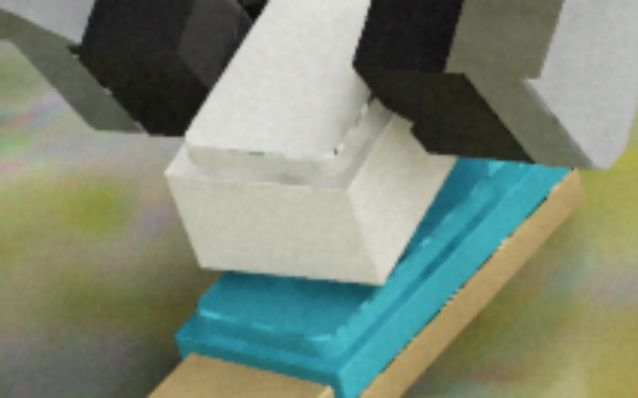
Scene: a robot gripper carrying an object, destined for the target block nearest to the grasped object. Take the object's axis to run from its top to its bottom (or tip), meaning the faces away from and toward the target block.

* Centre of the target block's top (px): (366, 212)
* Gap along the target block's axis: 3.8 mm
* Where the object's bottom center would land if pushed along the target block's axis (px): (365, 212)
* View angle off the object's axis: 52 degrees
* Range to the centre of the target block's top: 45.3 cm
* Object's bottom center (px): (354, 172)
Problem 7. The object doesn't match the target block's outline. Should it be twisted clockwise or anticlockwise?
clockwise
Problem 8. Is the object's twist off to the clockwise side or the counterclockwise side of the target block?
counterclockwise
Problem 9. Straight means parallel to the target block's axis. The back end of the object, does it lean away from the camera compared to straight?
No
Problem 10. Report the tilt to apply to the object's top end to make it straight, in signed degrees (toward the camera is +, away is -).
-4°
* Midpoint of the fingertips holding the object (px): (394, 77)
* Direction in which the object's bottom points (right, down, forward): [0.28, 0.73, 0.62]
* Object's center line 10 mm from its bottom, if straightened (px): (324, 65)
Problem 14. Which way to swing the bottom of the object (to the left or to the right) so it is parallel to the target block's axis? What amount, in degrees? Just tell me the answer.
3 degrees left
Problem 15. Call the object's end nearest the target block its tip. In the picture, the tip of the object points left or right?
right
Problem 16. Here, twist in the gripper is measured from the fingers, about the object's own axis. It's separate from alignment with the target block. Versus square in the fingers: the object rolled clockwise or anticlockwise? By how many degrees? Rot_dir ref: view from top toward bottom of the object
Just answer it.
0 degrees
